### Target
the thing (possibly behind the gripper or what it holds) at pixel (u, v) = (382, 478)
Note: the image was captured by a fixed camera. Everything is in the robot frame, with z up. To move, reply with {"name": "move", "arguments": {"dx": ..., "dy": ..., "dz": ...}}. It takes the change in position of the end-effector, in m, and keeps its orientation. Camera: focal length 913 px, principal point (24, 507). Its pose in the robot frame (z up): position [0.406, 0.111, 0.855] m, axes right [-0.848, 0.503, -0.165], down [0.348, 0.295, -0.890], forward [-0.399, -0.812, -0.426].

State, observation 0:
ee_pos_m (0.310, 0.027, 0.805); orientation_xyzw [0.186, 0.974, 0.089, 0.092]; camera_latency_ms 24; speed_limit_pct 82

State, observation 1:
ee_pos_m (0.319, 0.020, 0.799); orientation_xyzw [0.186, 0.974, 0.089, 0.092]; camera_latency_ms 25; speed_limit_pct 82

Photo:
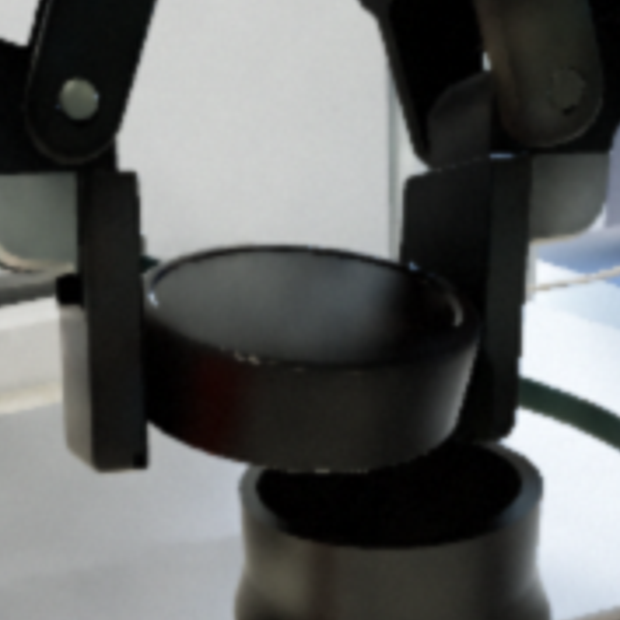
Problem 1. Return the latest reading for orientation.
[0.186, 0.974, 0.089, 0.092]
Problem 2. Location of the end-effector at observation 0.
(0.310, 0.027, 0.805)
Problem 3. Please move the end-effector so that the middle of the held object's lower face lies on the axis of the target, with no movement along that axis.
{"name": "move", "arguments": {"dx": -0.008, "dy": 0.010, "dz": 0.000}}
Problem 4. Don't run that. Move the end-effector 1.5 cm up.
{"name": "move", "arguments": {"dx": 0.000, "dy": 0.000, "dz": 0.015}}
